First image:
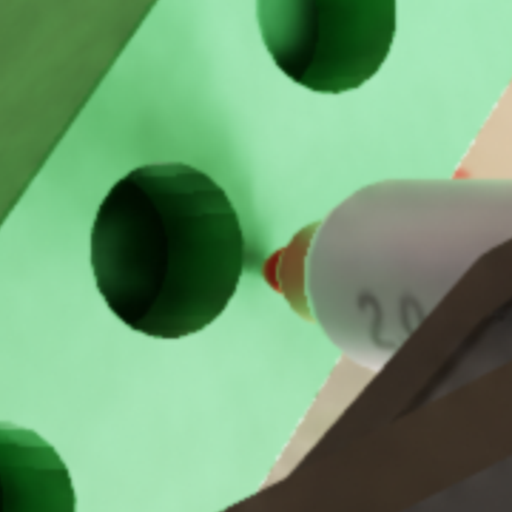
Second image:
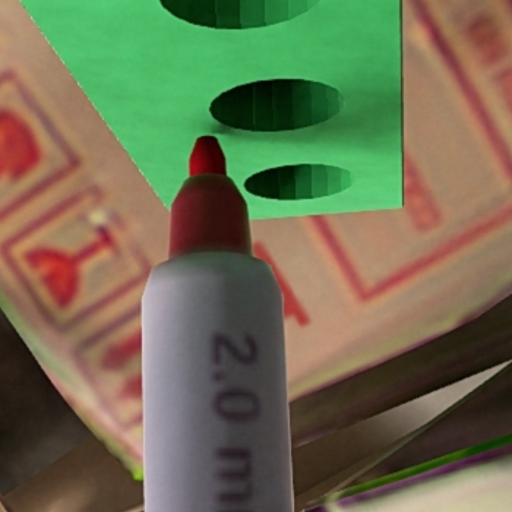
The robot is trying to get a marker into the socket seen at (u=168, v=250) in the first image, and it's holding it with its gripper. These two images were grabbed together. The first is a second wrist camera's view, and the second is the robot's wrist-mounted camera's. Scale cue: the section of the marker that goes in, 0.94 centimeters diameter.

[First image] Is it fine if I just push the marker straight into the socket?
Not yet. Tilt the marker's tail end 2 degrees toward the top of the picture and 3 degrees to the far side, pivoting on its leading end. Shift the marker 2.0 mm toward the top of the picture and 9.8 mm to the near side. Then slide it straight in.
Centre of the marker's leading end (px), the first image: x=271, y=270
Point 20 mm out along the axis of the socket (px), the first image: x=300, y=245
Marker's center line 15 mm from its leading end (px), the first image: x=363, y=274
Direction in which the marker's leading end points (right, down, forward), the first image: [-0.62, -0.02, 0.78]
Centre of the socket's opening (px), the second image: x=276, y=106
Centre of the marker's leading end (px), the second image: x=206, y=136
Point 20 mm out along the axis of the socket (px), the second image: x=283, y=278
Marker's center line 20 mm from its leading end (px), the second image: x=211, y=297
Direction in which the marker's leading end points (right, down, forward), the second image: [-0.02, -0.96, 0.27]
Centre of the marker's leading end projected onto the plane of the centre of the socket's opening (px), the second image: x=206, y=129
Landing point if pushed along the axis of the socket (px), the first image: x=265, y=270
